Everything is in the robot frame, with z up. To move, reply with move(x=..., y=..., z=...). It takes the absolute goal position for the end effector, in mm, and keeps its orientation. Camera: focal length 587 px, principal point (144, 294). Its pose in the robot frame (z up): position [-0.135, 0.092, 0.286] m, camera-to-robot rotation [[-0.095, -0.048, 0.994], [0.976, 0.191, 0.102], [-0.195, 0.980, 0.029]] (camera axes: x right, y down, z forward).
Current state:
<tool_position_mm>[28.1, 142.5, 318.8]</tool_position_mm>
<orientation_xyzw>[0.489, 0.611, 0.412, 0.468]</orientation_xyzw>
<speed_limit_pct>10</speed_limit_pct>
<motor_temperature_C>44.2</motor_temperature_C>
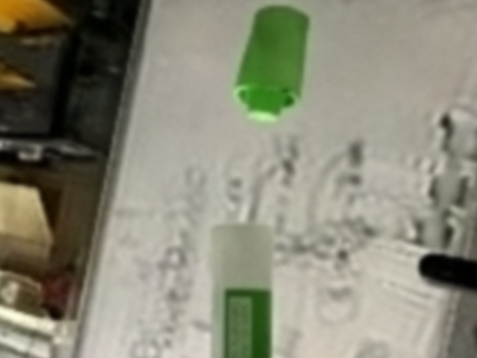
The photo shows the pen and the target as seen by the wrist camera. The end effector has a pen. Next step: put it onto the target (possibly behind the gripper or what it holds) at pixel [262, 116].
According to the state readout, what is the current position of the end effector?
[28.1, 142.5, 318.8]

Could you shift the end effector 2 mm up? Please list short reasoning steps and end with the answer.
Now at [28.1, 142.5, 318.8]
Move by [0.0, 0.0, 2.0]
x: 28.1 + 0.0 = 28.1
y: 142.5 + 0.0 = 142.5
z: 318.8 + 2.0 = 320.8
=> move(x=28.1, y=142.5, z=320.8)
